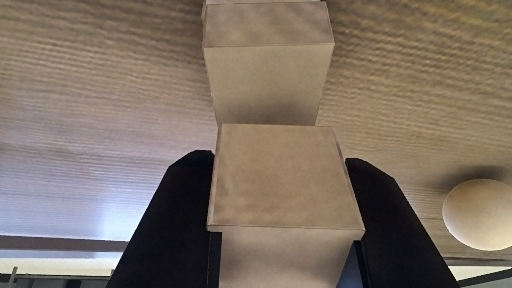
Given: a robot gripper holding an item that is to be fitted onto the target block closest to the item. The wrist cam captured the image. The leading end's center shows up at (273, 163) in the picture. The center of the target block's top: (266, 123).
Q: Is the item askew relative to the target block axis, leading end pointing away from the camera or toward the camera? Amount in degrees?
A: away, 15°

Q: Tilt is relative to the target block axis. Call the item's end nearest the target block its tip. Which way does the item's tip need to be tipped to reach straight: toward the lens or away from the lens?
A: Toward the lens, by 15°.

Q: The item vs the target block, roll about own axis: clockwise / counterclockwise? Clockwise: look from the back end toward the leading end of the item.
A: clockwise

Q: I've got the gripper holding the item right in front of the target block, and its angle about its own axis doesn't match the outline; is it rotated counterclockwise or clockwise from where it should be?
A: It's rotated 3° clockwise from where it should be.

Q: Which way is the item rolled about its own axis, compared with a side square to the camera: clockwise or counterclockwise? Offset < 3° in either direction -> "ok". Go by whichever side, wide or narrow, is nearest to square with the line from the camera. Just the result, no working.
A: clockwise

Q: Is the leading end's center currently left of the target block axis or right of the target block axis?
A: right

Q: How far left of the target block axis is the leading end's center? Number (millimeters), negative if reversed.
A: -2

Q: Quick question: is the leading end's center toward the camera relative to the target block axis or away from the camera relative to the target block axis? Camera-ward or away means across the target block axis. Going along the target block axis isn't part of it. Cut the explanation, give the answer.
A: away

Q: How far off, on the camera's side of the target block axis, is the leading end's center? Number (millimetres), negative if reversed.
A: -2

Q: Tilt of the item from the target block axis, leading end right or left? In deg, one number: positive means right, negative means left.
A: 0
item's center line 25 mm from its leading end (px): (277, 243)
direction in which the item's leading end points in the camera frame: [0.00, -0.69, 0.73]
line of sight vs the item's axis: 47°
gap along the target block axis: 12 mm
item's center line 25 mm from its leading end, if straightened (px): (278, 254)
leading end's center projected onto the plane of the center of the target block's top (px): (271, 127)
